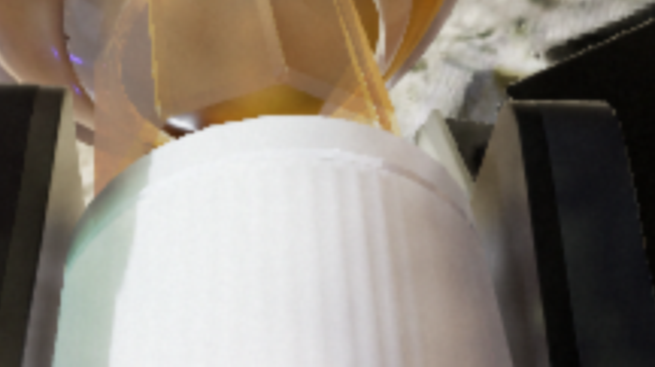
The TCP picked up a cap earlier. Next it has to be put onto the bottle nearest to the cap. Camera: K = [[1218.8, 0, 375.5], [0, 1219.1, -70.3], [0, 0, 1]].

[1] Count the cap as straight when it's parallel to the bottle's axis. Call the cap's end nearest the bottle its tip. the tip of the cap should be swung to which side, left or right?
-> left
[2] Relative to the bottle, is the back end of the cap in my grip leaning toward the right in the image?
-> No
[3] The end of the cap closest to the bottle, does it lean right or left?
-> It leans right.
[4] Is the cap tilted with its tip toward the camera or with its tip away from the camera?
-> It's tilted 7.8° with its tip toward the camera.
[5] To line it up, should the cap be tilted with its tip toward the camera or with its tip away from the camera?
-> Tilt it 7.8° with its tip away from the camera.
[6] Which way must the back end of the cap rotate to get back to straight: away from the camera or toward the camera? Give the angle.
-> Toward the camera, 7.8°
